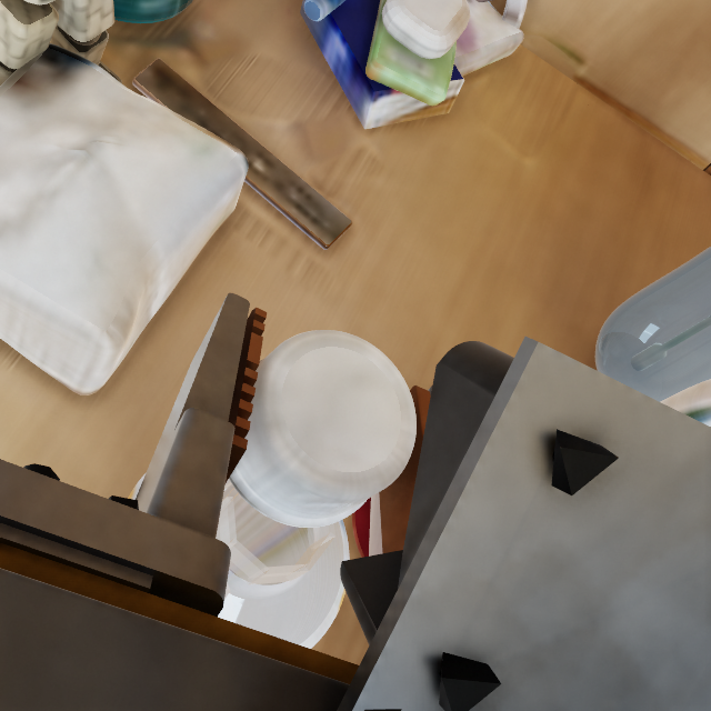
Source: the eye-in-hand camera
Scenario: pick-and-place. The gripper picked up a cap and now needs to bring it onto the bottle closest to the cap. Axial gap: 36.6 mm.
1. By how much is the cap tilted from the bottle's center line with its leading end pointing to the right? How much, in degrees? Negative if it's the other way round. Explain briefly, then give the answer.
Leading end at (300, 439)
10 mm back along its center line: (324, 421)
If it were straight, that would be at (319, 420)
The difference has a component of 5.0 px to the right
At about 5.89 px/mm, that's 5.0 / 5.89 = 0.8 mm
Its tail end leans asin(0.8 / 10) = 5° that way, so its leading end points to the left
So: -5
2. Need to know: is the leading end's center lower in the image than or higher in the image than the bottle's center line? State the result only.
Higher
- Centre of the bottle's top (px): (281, 517)
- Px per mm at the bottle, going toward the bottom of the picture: 4.7
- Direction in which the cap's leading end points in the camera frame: [-0.45, 0.38, 0.81]
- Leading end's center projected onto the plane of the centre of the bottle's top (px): (245, 494)
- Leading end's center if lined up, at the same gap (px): (343, 467)
